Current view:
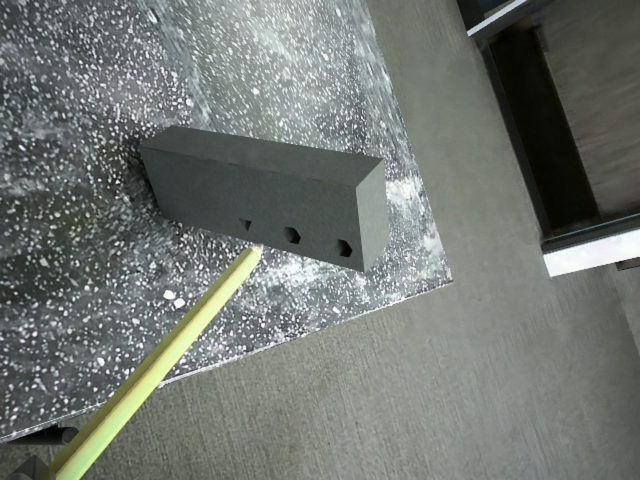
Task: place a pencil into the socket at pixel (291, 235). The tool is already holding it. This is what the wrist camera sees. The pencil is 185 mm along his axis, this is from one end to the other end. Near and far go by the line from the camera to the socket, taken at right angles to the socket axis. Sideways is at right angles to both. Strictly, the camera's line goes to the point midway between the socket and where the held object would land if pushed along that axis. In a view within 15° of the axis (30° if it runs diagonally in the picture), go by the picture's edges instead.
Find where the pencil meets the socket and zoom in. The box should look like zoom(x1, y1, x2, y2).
zoom(190, 160, 340, 310)
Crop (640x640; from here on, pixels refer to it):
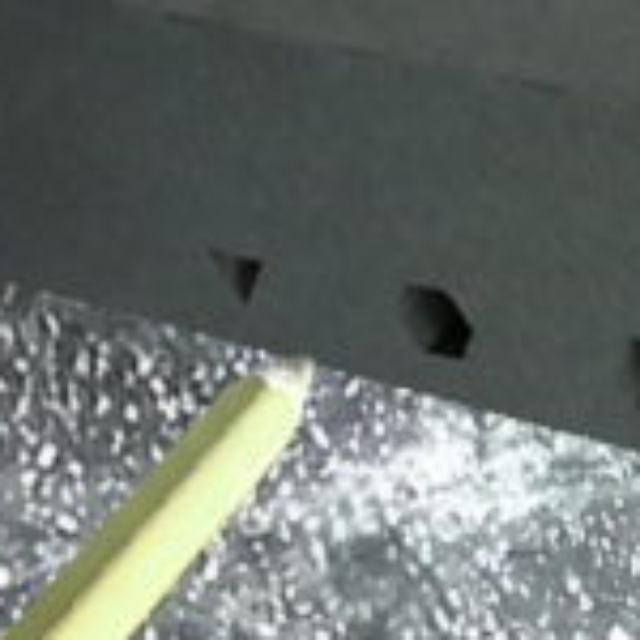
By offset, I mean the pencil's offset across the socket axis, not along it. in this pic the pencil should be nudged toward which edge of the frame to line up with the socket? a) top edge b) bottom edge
b
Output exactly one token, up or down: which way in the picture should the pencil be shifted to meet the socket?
down
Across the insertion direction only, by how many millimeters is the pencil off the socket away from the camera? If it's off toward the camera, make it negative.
-8.1 mm
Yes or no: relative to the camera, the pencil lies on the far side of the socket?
No
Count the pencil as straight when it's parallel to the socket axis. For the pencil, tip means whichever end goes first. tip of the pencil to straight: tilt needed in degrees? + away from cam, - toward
-15°
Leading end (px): [304, 360]
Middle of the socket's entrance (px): [434, 321]
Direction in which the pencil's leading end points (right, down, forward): [0.32, -0.46, 0.83]
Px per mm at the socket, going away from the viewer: 5.8
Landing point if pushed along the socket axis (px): [425, 244]
